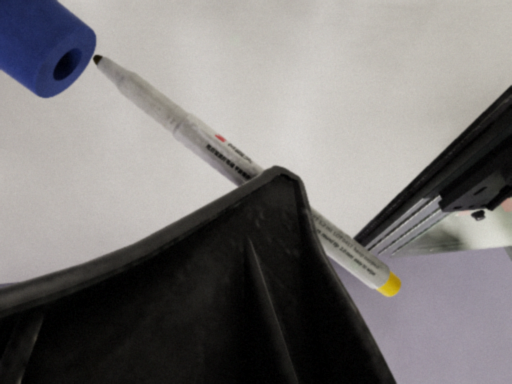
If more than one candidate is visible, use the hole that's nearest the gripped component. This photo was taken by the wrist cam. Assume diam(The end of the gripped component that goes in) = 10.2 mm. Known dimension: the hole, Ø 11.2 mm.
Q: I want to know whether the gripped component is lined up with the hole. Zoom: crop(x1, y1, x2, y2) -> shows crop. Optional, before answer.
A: crop(20, 0, 230, 210)
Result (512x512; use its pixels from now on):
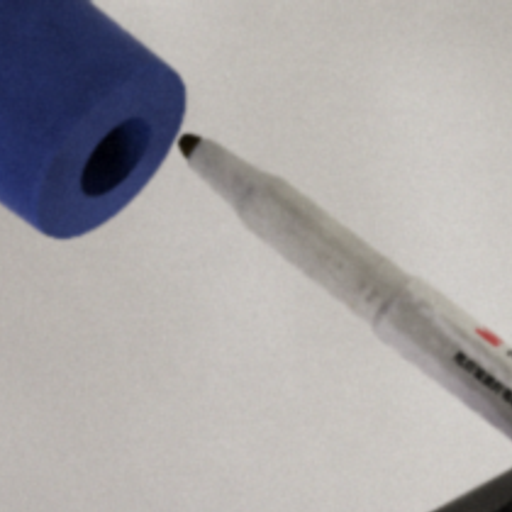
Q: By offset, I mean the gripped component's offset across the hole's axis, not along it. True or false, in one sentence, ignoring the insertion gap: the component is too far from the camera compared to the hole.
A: True, it is too far from the camera.
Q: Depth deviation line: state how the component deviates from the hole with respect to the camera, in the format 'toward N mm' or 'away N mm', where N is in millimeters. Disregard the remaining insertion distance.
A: away 4.6 mm
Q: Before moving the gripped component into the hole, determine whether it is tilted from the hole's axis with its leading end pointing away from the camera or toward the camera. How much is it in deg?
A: Away, 1°
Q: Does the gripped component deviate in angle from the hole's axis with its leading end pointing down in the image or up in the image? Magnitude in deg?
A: Down, 1°
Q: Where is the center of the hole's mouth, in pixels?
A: (116, 157)
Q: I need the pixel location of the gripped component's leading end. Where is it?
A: (181, 138)
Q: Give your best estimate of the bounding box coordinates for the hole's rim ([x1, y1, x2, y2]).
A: [80, 116, 150, 196]
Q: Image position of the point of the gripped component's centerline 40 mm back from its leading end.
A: (447, 344)
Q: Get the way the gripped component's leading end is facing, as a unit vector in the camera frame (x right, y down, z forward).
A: [-0.77, -0.59, -0.23]
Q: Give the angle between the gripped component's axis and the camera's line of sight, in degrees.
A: 70°
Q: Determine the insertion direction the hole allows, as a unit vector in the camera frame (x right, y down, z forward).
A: [-0.76, -0.59, -0.25]
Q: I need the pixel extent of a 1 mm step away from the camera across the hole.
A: 3.8
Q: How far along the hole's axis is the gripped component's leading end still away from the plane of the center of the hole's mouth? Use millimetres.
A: 2.4 mm
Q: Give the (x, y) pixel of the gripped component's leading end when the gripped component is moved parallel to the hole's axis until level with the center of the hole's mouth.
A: (163, 124)
